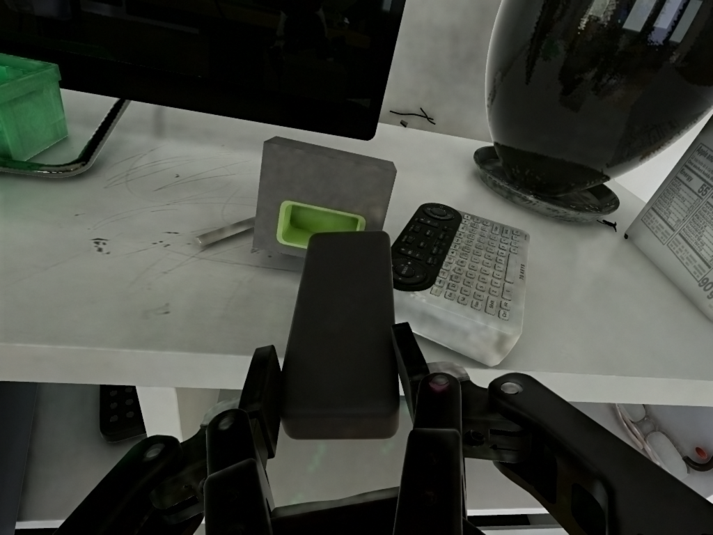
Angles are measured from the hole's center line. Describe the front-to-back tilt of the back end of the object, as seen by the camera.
Leaning away from the camera
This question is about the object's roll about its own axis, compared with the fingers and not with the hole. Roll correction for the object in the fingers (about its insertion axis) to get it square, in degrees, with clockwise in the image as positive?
-3.1°
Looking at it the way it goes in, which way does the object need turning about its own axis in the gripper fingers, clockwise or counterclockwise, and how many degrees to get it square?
3.1° counterclockwise
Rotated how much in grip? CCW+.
-3.1°
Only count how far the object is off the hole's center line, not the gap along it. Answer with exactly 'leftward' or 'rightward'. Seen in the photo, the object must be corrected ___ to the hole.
leftward
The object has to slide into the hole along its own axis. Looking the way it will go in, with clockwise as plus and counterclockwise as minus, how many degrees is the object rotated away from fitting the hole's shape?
-15.0°
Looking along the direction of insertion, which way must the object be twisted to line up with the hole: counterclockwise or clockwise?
clockwise
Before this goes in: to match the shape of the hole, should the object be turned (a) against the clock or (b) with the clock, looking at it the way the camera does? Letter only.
b
